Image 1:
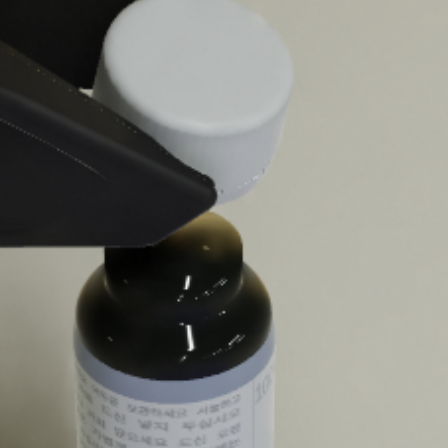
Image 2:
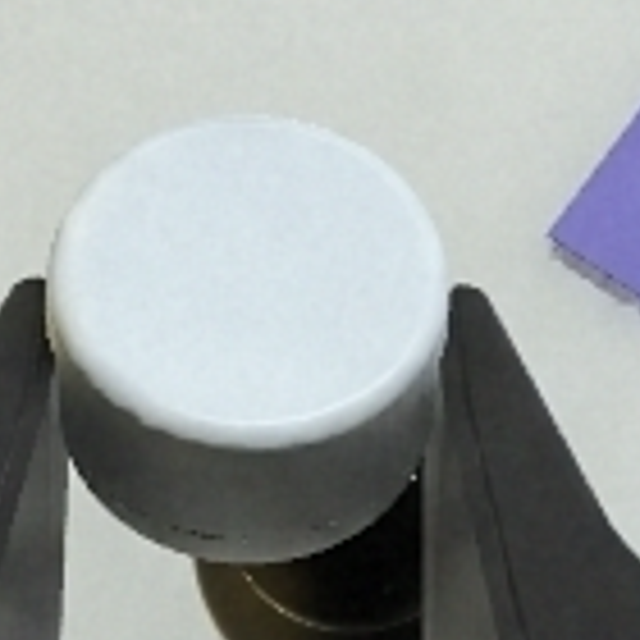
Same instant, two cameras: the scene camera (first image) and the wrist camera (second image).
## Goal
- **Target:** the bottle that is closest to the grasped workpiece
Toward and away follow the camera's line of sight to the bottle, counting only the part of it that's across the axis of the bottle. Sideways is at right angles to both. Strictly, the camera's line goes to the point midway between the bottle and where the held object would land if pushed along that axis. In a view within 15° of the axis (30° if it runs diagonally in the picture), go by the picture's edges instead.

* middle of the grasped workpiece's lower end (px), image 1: [182, 136]
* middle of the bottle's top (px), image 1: [173, 245]
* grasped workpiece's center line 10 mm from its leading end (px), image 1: [196, 77]
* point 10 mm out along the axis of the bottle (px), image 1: [172, 175]
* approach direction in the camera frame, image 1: [-0.09, 0.77, 0.63]
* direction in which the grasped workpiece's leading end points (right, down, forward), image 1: [-0.28, 0.59, 0.76]
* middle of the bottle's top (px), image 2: [344, 482]
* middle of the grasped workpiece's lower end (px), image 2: [244, 401]
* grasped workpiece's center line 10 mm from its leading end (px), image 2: [246, 304]
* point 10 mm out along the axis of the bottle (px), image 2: [312, 428]
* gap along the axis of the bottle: 13.2 mm
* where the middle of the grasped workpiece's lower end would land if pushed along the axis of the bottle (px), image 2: [290, 473]
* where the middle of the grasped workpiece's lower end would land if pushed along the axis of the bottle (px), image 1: [183, 229]
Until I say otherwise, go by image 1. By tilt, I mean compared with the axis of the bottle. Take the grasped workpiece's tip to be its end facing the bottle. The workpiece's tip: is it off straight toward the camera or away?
Away, by 14°.
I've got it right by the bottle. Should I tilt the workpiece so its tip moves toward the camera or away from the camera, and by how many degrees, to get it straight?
Tip toward the camera, 14°
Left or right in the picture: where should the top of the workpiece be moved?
Left
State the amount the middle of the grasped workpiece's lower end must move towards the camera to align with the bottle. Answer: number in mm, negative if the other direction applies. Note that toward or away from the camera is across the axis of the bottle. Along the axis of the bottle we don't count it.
3.2
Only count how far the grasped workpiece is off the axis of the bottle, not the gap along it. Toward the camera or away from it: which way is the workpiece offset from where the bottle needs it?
Away
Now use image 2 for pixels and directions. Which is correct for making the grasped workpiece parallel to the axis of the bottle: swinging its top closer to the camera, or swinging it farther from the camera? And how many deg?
4° closer
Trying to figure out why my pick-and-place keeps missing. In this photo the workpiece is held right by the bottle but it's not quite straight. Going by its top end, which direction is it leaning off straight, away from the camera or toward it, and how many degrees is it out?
Away from the camera, 4°
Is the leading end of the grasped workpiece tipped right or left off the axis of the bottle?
left
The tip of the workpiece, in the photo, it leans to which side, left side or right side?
left
